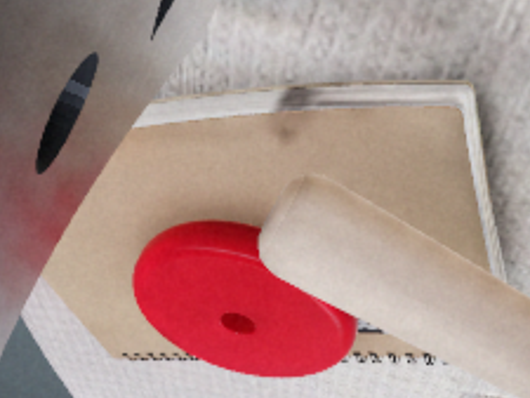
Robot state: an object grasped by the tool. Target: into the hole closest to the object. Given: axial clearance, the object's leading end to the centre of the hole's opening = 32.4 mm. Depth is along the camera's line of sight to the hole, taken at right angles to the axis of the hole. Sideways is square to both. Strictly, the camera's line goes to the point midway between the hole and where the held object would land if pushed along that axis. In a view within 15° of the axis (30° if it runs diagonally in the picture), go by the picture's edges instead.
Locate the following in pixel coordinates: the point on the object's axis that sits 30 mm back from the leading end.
(449, 303)
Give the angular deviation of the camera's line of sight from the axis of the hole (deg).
76.6°
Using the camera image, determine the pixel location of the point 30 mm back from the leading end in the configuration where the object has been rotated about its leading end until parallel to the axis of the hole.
(450, 295)
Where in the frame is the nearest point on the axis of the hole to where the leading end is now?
(274, 209)
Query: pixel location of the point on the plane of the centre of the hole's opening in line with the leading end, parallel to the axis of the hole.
(68, 116)
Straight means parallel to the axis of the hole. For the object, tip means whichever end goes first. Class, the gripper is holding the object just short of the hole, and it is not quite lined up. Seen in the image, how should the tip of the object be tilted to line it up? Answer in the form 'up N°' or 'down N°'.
down 2.1°
